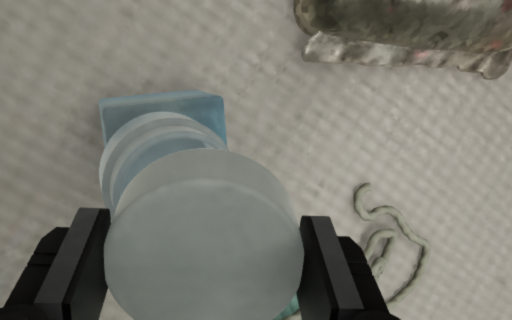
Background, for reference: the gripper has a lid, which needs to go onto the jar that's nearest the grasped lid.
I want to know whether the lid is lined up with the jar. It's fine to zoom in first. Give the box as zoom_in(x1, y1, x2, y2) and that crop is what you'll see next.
zoom_in(30, 40, 310, 320)
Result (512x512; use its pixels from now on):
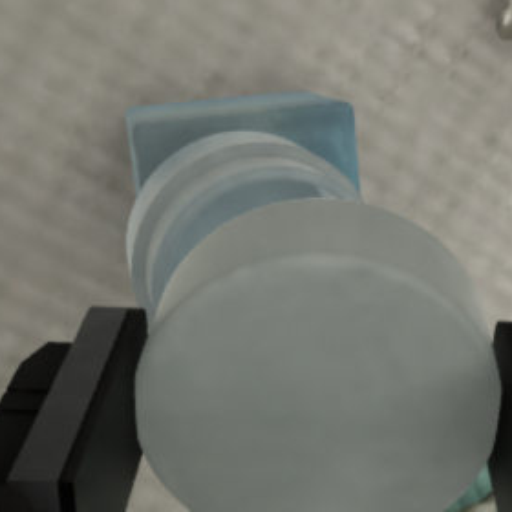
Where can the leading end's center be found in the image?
(323, 344)
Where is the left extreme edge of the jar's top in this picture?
(150, 297)
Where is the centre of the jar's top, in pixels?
(276, 286)
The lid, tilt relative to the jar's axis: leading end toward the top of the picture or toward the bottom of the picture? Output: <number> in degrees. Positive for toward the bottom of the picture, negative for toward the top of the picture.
-15
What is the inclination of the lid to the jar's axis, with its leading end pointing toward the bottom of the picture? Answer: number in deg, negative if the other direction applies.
-15
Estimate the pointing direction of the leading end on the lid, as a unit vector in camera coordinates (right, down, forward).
[-0.06, -0.44, 0.90]
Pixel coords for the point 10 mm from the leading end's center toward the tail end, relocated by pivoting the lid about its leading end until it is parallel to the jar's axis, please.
(340, 365)
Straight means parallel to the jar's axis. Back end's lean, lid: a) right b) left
b
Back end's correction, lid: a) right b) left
a
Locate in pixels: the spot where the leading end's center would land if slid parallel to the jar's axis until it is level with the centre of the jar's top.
(279, 287)
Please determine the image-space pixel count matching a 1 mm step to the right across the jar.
5.3
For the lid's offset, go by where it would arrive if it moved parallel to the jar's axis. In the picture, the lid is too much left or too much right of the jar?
Too much right
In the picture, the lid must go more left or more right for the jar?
More left
